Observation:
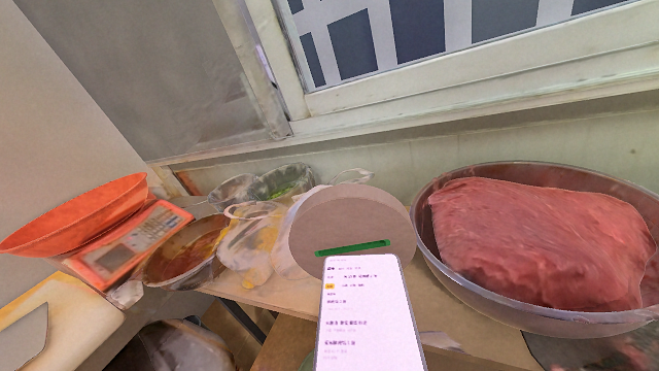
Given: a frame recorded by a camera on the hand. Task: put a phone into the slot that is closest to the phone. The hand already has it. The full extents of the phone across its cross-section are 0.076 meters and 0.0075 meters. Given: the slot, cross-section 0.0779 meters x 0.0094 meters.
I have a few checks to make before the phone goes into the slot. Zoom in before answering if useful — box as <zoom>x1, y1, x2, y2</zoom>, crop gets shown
<zoom>240, 181, 430, 371</zoom>
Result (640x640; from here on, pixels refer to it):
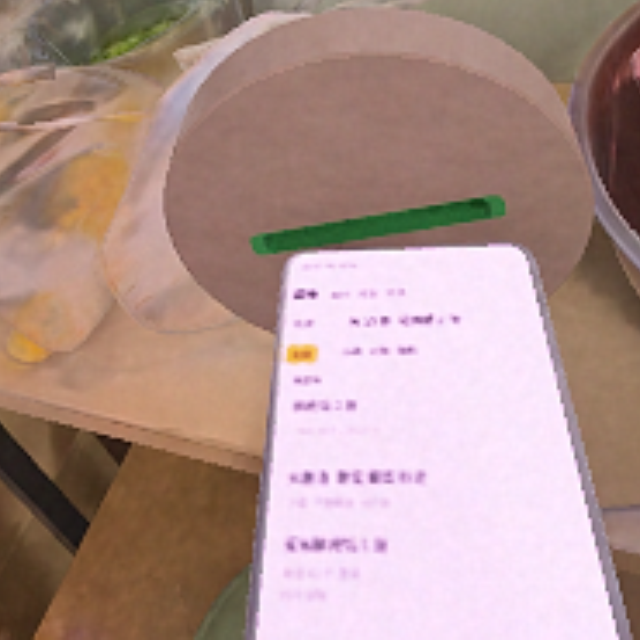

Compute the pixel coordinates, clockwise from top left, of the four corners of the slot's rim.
[260, 235], [487, 197], [492, 217], [269, 253]

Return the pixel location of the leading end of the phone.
[405, 250]

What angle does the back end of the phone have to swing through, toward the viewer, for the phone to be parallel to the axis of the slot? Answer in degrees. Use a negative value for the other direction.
-1.3

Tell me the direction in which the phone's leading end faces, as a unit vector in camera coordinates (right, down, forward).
[0.06, -0.52, 0.85]

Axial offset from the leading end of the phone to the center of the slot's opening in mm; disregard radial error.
17.8 mm

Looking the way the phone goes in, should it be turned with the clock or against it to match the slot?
Against it

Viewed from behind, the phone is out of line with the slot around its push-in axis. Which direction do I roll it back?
Counterclockwise

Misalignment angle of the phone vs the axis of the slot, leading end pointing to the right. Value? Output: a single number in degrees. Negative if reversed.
-0.2

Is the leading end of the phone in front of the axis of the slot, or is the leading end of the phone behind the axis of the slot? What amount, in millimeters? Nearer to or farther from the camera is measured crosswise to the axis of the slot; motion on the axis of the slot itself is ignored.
In front, 8.7 mm

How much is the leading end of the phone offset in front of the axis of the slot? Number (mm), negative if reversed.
8.7

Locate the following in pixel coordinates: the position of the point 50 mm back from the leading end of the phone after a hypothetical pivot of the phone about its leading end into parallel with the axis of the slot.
[415, 407]

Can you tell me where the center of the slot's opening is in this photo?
[373, 226]

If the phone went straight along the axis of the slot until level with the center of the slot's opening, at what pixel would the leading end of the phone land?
[402, 207]
